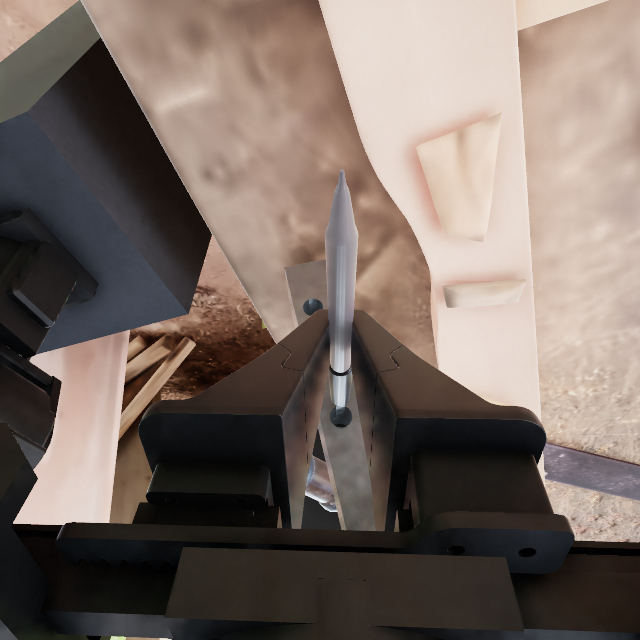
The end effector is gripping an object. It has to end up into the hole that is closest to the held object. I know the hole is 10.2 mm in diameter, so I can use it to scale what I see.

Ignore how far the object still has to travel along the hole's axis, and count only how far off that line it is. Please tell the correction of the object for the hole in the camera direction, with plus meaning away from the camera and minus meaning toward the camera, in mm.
-5.7 mm

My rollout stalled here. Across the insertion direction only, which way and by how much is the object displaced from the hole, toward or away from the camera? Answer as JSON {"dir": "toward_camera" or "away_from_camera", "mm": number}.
{"dir": "away_from_camera", "mm": 5.7}

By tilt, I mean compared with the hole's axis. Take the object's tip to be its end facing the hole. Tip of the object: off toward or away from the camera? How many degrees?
Away, 3°

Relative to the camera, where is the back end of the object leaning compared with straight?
Toward the camera

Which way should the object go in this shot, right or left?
It should go right.
